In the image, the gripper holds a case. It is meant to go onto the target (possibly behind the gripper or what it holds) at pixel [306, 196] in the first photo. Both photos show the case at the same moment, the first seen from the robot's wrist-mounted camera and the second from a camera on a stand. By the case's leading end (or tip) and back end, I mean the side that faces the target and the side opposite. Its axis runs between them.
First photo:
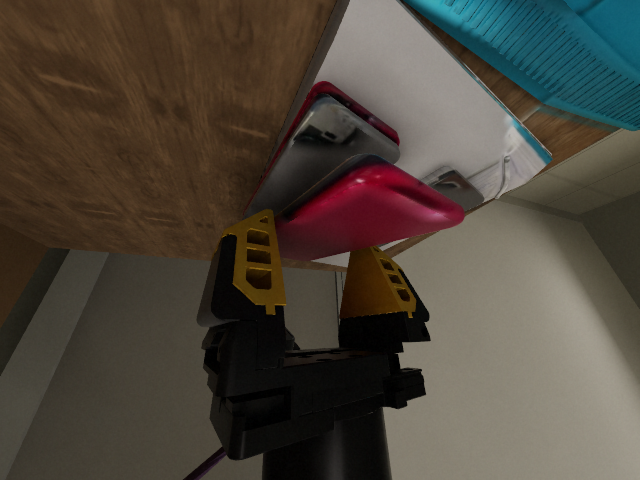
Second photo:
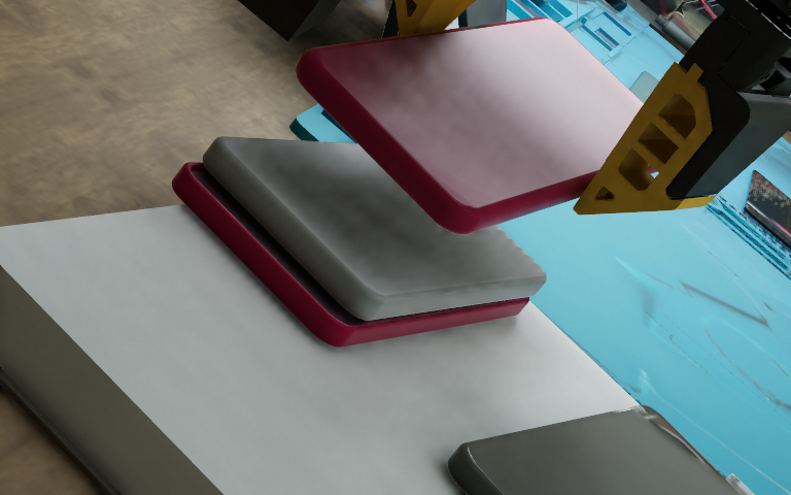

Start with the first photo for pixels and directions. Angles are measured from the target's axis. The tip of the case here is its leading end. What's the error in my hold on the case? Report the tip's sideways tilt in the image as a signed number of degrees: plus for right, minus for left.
5°
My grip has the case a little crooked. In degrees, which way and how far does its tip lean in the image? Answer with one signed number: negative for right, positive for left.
-5°
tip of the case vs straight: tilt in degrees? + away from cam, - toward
-10°
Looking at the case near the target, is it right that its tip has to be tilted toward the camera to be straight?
No
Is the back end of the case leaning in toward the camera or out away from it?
away
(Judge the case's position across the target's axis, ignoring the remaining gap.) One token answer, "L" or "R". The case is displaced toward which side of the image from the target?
R
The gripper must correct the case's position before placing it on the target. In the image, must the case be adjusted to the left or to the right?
To the left
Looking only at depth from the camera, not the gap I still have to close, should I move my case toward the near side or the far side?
Toward the far side.
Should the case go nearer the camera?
No
